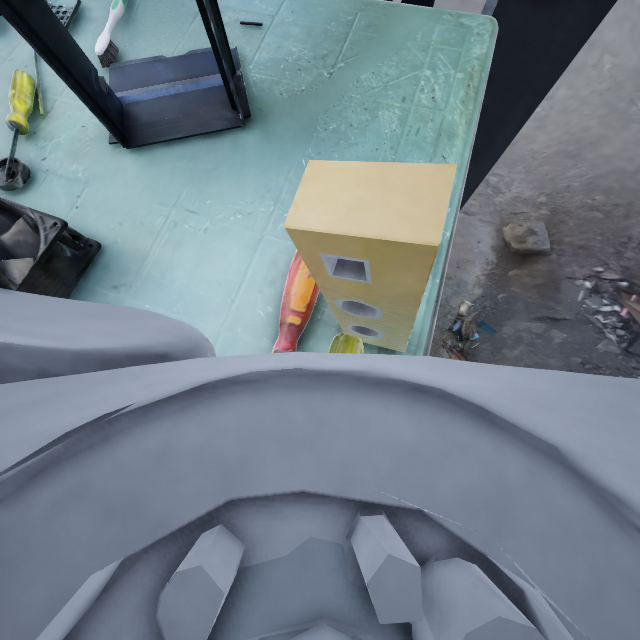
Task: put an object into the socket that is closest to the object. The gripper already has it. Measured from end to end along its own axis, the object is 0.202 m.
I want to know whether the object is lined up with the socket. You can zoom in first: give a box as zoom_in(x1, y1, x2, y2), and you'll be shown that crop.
zoom_in(310, 270, 410, 370)
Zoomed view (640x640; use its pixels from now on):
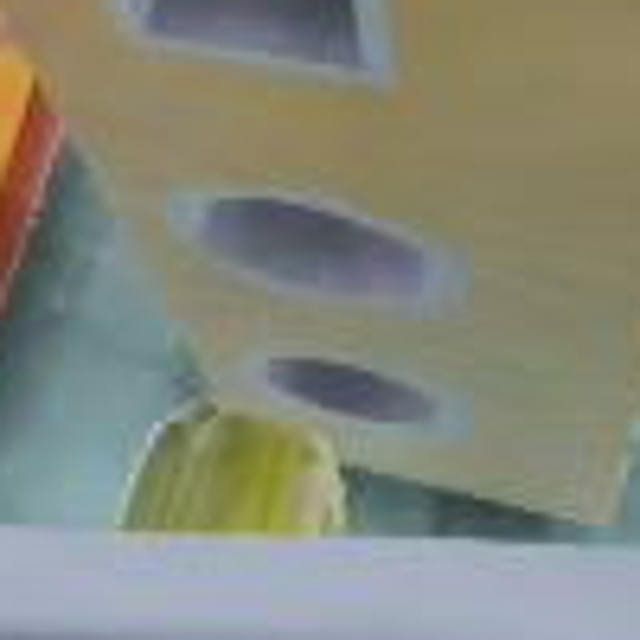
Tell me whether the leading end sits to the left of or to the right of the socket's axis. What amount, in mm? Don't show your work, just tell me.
0.1 mm left
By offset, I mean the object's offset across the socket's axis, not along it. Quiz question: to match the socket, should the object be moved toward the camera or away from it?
Toward it
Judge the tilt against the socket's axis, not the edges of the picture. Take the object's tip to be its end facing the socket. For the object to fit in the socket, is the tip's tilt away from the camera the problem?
Yes
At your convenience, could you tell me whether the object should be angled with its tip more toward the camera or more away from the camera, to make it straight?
Toward
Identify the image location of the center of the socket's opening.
[309, 251]
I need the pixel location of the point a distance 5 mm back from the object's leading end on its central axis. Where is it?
[242, 483]
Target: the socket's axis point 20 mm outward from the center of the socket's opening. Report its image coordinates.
[247, 470]
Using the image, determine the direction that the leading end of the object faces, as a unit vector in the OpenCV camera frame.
[0.31, -0.91, 0.28]
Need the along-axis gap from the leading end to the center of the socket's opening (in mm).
14.4
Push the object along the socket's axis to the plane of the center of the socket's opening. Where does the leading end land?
[299, 282]
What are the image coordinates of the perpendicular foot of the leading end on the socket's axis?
[265, 408]
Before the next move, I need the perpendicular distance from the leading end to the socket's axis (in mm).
9.7
